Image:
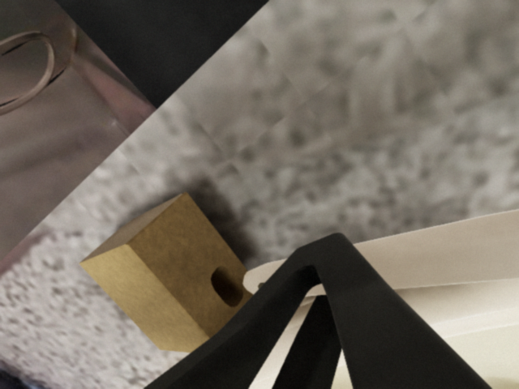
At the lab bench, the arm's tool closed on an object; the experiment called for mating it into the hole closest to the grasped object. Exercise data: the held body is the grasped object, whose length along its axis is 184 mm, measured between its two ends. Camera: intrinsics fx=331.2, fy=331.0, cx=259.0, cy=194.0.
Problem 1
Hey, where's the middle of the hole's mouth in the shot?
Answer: (227, 286)

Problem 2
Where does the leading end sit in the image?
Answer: (247, 284)

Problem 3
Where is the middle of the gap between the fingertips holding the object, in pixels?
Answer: (333, 263)

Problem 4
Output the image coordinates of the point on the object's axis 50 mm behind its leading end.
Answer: (389, 262)

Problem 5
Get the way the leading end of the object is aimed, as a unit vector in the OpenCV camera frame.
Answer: [-0.70, 0.28, 0.66]

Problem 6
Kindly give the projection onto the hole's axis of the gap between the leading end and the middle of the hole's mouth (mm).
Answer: 4.5 mm

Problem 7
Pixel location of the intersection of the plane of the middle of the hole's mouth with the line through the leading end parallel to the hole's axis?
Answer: (238, 285)

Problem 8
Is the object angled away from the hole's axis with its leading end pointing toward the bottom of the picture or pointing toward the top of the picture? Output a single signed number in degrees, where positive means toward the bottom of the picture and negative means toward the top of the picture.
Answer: 1

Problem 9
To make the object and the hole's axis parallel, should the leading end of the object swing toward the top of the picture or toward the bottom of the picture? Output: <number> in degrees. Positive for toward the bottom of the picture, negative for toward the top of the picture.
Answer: -1

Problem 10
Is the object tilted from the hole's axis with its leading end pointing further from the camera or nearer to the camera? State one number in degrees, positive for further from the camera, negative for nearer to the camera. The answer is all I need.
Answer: -1

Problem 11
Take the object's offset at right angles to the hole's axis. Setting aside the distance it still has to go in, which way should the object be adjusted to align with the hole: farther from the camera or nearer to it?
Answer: Nearer
